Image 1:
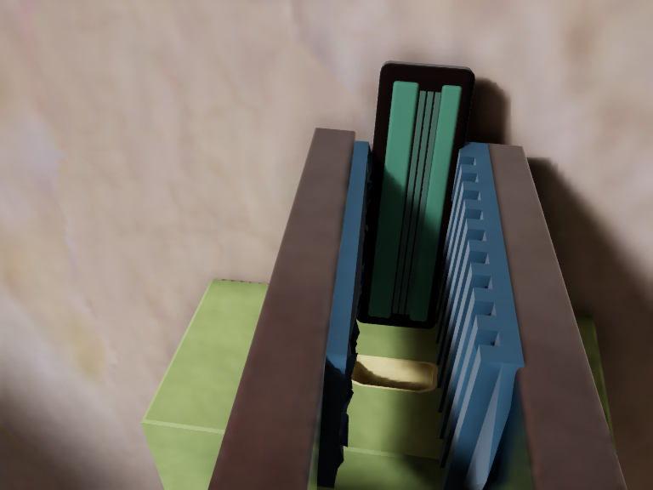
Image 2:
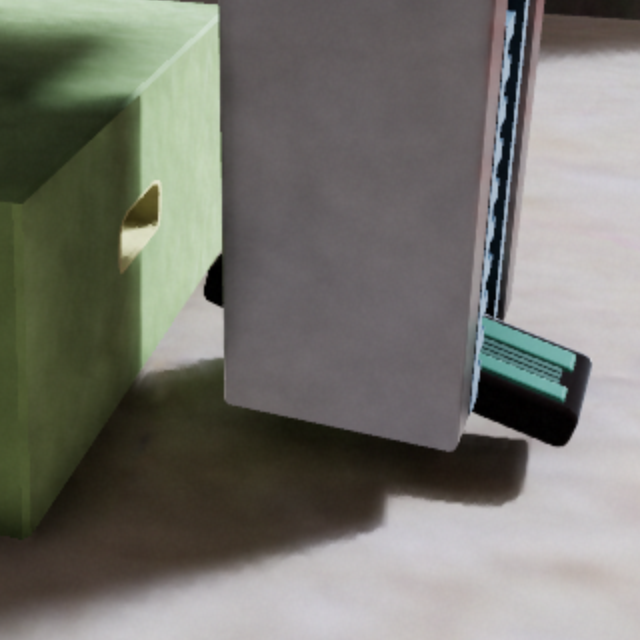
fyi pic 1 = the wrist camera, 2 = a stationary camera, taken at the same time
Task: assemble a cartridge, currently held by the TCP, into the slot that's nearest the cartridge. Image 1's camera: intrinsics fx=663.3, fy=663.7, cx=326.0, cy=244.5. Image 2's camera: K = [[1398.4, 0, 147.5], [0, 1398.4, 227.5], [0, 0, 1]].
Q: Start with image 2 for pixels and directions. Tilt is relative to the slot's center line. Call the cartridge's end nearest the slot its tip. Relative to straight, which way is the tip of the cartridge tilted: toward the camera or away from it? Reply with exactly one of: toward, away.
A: toward
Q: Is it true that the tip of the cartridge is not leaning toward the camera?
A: No
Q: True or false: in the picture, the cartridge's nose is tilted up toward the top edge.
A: True
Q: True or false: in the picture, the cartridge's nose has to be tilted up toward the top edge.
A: False
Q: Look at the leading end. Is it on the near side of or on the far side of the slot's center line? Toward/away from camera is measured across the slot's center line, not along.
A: far side
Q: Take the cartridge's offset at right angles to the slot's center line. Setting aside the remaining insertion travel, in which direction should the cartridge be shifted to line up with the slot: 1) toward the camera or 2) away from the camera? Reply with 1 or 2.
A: 1
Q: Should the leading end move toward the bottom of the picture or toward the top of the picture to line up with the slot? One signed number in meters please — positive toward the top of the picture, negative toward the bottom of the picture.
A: 0.0025
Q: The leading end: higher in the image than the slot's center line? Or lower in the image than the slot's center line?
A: lower
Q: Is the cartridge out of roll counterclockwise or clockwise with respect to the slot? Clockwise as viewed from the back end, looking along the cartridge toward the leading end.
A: counterclockwise
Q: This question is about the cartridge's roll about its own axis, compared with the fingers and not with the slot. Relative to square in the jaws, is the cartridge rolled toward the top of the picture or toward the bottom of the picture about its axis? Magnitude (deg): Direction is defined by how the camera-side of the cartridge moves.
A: down, 1°
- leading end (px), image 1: (394, 321)
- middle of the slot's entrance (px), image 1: (391, 373)
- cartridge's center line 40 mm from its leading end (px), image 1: (428, 64)
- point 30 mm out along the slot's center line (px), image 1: (394, 226)
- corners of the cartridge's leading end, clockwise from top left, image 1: (355, 310), (433, 317), (435, 333), (354, 325)
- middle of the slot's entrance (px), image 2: (140, 223)
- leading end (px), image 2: (222, 256)
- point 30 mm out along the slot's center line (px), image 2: (416, 259)
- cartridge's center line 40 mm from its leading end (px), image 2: (581, 404)
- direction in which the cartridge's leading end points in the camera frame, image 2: [-0.90, -0.37, 0.23]
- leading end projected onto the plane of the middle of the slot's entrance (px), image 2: (140, 245)
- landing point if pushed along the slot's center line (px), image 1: (393, 361)
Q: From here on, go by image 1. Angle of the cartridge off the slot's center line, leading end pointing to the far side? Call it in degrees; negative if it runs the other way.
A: -14
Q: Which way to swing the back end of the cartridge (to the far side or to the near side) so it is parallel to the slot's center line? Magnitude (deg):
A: near side, 14°
